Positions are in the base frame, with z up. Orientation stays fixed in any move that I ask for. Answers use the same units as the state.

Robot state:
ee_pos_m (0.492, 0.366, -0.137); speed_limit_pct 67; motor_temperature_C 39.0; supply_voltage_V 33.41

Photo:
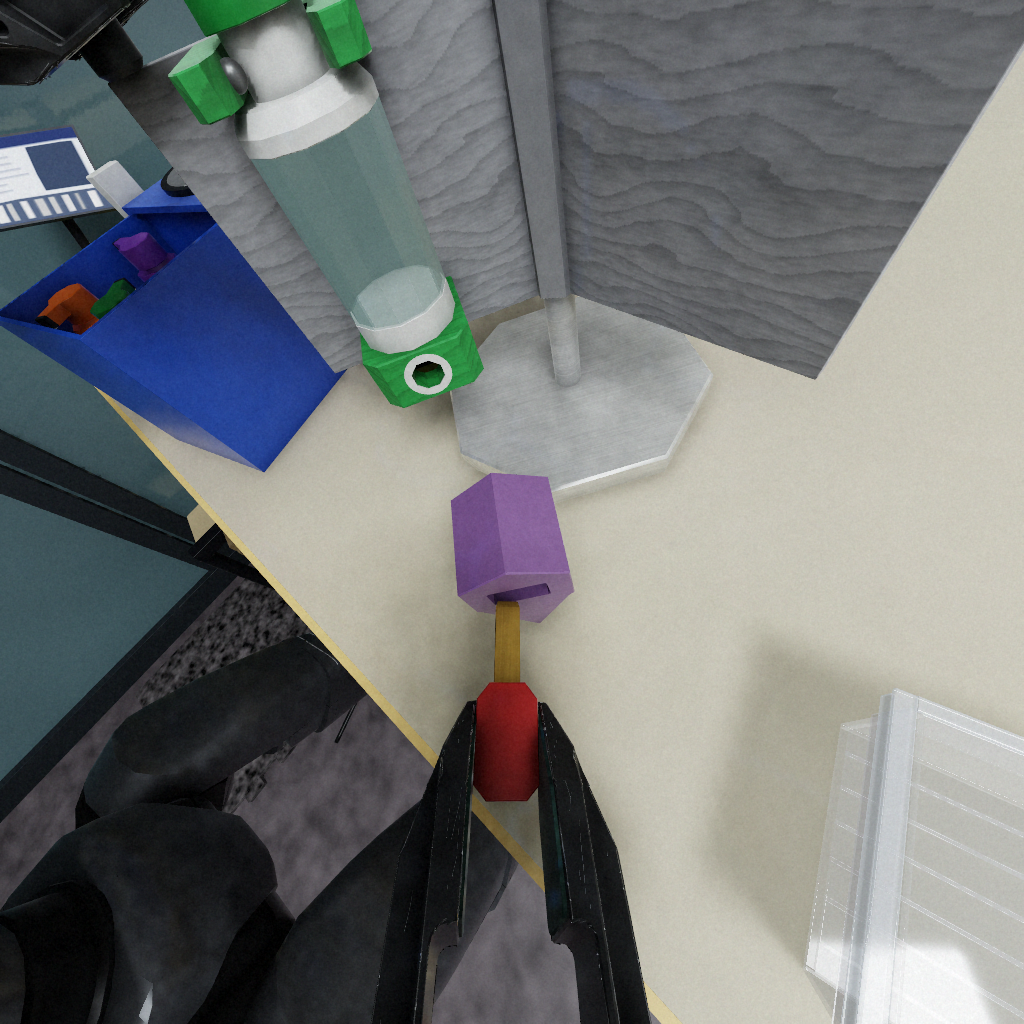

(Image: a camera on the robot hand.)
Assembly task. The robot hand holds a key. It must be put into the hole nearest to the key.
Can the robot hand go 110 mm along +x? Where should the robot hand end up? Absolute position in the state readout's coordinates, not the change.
(0.602, 0.366, -0.137)
